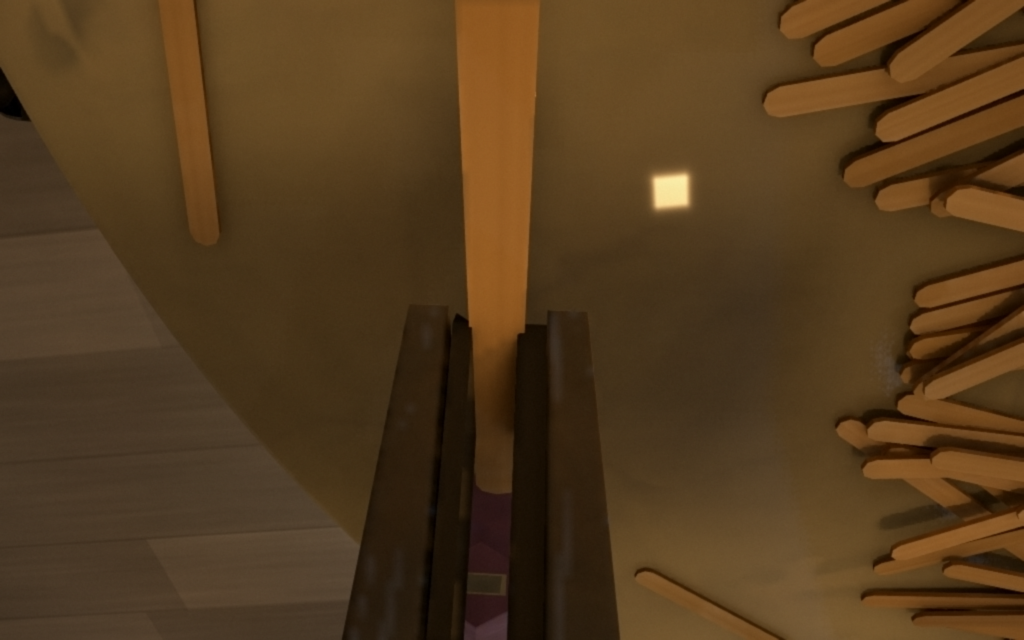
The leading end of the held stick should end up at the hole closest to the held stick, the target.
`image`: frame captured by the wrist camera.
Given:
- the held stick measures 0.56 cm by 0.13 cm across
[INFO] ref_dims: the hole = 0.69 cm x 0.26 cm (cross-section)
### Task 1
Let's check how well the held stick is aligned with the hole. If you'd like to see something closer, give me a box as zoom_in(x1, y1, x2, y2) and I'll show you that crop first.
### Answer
zoom_in(330, 320, 650, 640)
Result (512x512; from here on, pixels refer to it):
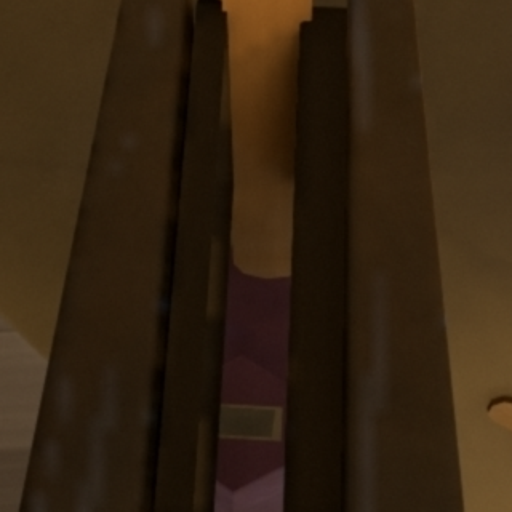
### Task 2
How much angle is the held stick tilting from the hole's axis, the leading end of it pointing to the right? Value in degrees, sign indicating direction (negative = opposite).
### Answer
1
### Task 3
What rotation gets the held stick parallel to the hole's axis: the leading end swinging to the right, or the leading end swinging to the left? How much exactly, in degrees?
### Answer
1° left
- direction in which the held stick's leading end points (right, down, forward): [-0.01, 0.56, 0.83]
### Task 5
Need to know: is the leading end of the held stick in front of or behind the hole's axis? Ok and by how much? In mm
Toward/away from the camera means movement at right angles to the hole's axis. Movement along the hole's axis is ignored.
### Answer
8 mm behind
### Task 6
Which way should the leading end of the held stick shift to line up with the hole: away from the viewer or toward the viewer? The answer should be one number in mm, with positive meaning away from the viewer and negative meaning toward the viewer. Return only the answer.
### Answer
-8
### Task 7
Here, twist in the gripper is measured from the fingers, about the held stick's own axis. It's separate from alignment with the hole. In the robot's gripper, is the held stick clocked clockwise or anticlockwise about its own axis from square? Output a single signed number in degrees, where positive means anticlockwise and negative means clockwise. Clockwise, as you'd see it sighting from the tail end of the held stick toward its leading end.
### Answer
-1
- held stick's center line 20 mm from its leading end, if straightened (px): [272, 179]
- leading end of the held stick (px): [267, 271]
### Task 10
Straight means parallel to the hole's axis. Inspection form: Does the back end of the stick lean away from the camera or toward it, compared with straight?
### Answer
The back end leans 4° away from the camera.
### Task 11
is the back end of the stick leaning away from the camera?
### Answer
yes
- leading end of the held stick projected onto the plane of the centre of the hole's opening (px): [263, 341]
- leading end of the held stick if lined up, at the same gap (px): [238, 360]
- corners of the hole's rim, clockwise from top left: [202, 405], [274, 409], [273, 437], [200, 433]
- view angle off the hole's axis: 14°
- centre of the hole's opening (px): [237, 421]
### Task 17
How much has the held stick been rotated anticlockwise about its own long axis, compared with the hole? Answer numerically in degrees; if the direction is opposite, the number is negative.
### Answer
0
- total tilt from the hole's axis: 4°
